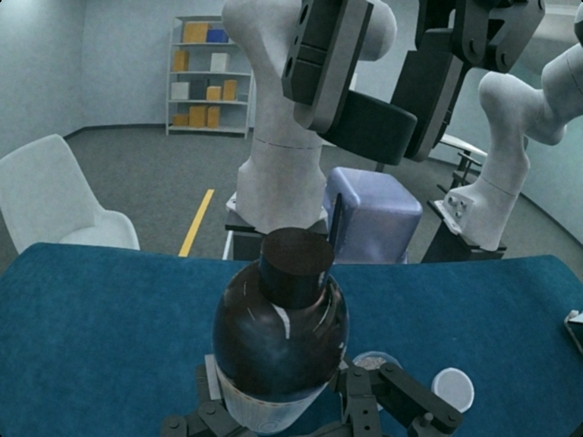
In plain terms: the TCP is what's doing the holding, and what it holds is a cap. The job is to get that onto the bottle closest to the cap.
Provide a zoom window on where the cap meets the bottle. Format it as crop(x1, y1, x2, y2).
crop(220, 60, 520, 360)
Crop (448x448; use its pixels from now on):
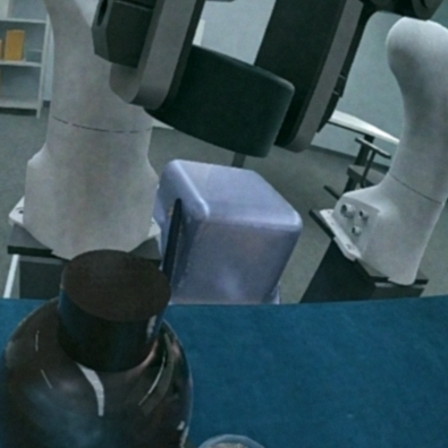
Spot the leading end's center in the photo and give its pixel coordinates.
[206, 129]
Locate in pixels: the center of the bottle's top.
[117, 281]
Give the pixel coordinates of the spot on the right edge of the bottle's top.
[171, 295]
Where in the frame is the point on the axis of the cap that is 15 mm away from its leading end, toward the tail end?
[230, 62]
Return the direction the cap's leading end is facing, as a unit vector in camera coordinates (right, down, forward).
[-0.26, 0.83, 0.50]
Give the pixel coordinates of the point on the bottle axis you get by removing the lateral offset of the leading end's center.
[147, 134]
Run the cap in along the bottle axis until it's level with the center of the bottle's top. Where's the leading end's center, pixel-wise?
[171, 256]
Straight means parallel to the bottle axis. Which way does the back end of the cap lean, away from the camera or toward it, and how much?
Away from the camera, 3 degrees.
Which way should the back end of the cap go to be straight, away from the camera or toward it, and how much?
Toward the camera, 3 degrees.
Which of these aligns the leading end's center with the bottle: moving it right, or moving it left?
Left
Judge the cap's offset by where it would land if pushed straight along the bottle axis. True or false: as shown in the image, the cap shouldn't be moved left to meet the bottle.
False
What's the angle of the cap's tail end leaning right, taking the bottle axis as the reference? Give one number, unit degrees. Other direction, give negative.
6
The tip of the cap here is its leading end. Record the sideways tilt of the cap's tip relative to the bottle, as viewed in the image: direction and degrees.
Left, 6°
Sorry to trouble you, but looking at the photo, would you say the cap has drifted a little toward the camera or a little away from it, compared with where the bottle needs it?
away
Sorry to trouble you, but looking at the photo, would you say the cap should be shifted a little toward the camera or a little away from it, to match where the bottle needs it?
toward
